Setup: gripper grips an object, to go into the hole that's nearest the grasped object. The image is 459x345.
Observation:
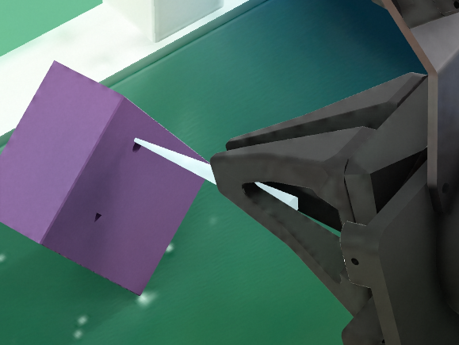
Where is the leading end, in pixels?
[135, 139]

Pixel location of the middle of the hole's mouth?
[137, 146]

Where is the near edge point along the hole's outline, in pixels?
[134, 144]

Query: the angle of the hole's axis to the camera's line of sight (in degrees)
63°

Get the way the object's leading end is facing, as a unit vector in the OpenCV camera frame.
[-0.82, -0.36, 0.45]

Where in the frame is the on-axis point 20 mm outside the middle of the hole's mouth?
[182, 169]

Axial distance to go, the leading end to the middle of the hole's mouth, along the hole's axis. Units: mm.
3.0 mm

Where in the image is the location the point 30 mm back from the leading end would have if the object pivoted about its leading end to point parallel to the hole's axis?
[205, 176]

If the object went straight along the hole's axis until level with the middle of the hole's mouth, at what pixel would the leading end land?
[128, 136]

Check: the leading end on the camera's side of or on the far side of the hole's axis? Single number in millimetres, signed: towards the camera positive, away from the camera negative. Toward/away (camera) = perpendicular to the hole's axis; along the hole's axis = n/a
9.3

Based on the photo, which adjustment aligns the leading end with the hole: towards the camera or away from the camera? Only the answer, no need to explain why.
away

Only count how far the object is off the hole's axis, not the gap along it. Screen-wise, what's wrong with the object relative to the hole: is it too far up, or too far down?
It's too far up on the screen.

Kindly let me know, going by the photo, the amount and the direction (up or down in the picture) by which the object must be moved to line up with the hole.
Down, 1.7 mm

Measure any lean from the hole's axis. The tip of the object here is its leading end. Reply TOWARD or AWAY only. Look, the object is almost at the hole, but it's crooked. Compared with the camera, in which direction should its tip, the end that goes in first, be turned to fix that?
TOWARD

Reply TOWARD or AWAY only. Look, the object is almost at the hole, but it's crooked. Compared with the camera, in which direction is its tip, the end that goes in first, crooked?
AWAY

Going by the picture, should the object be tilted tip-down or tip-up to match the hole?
tip-up
